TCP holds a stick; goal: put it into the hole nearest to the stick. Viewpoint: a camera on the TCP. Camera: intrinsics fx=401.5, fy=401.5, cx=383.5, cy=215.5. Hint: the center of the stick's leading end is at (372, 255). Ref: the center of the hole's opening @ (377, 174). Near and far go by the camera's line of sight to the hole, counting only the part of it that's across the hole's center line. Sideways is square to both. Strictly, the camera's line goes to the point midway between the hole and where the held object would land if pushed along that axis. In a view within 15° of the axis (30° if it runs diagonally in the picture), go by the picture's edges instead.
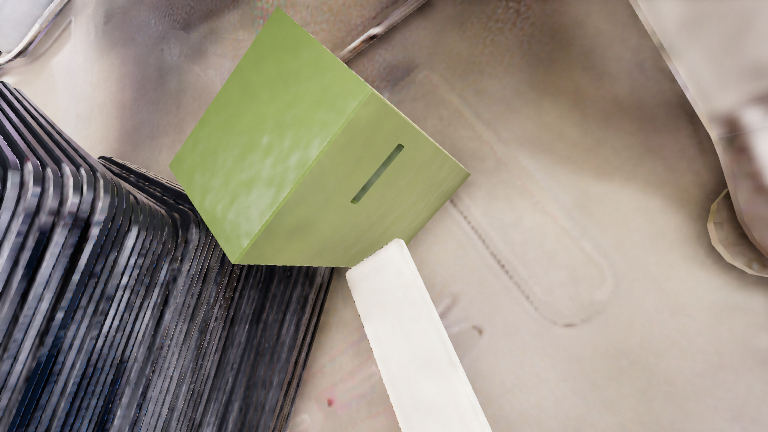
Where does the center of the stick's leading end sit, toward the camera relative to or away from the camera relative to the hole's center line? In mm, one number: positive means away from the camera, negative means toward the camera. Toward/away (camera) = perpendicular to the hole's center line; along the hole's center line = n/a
9.2

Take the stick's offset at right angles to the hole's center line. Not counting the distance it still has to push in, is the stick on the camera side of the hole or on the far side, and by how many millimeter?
On the far side, 9.2 mm.

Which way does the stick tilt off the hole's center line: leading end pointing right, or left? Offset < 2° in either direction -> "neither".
Right
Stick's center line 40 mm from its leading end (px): (441, 422)
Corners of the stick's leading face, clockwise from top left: (343, 272), (397, 235), (403, 237), (349, 273)
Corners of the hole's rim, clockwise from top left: (399, 142), (405, 146), (356, 204), (349, 202)
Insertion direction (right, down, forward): [-0.62, -0.66, 0.41]

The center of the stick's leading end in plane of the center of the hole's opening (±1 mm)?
No
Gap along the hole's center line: 10.9 mm
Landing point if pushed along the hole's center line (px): (347, 226)
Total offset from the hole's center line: 17.0 mm
